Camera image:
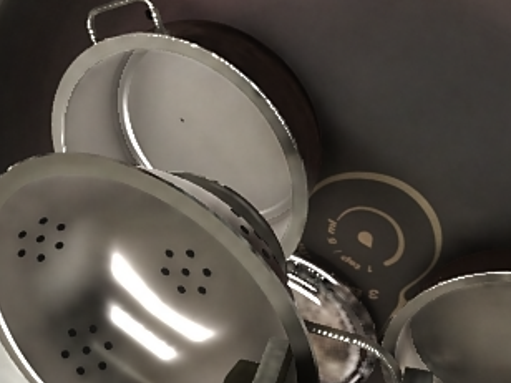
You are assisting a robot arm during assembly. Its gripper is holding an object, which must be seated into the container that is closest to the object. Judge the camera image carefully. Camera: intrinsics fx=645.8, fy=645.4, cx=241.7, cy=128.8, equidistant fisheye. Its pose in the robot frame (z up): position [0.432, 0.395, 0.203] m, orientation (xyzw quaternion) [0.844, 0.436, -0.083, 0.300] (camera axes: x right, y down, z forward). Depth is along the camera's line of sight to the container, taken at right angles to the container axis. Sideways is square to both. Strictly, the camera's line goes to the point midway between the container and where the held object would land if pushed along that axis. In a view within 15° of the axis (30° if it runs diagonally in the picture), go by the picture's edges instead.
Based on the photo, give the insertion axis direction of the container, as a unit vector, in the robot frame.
[0.00, 0.00, -1.00]

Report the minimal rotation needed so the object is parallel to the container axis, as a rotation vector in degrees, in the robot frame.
[4, 4, 0]

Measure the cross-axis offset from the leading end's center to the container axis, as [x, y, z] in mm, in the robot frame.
[-21.1, -18.2, 0.0]

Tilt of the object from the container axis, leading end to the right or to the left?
Right

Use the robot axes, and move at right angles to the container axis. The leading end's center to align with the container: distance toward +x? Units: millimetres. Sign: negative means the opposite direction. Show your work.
Move to the right ≈ -24.8 mm, along [0.97, 0.23, 0.00]
Move further from the camera ≈ 12.8 mm, along [0.23, -0.97, 0.00]
x: -24.8 × 0.97 + 12.8 × 0.23 = -21.1 mm
Answer: -21.1

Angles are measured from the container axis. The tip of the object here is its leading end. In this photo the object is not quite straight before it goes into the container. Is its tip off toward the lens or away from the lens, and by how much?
Away from the lens, 5°

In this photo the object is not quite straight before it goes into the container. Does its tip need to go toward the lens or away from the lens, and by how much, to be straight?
Toward the lens, 5°

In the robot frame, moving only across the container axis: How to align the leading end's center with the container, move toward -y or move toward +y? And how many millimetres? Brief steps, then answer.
Move to the right ≈ -24.8 mm, along [0.97, 0.23, 0.00]
Move further from the camera ≈ 12.8 mm, along [0.23, -0.97, 0.00]
y: -24.8 × 0.23 + 12.8 × -0.97 = -18.1 mm
Answer: 18.1 mm -y
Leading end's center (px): (196, 259)
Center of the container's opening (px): (167, 173)
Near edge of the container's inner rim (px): (237, 87)
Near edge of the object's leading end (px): (252, 204)
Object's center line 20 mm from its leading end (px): (163, 297)
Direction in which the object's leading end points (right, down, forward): [0.40, -0.35, 0.85]
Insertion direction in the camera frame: [0.40, -0.44, 0.81]
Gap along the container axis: 32.4 mm
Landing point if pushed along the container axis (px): (241, 201)
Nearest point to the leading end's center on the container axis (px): (115, 225)
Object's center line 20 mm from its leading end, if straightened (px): (163, 302)
